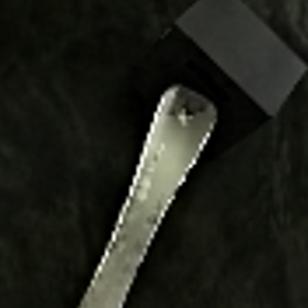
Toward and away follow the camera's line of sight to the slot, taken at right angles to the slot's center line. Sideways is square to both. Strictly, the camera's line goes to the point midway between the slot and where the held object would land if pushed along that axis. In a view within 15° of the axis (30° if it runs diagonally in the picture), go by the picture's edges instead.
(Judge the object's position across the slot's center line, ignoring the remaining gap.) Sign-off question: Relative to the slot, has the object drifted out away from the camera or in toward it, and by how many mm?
In toward the camera, 3 mm
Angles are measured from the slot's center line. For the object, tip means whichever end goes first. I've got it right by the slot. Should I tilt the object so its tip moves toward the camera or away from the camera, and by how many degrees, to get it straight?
Tip toward the camera, 12°
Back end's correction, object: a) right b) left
b
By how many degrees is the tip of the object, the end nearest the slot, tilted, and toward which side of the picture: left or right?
11° to the left
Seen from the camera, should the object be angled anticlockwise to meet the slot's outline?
No
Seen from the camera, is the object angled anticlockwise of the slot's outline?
Yes
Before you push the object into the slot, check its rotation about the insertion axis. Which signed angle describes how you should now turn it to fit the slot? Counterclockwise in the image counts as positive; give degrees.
-11°
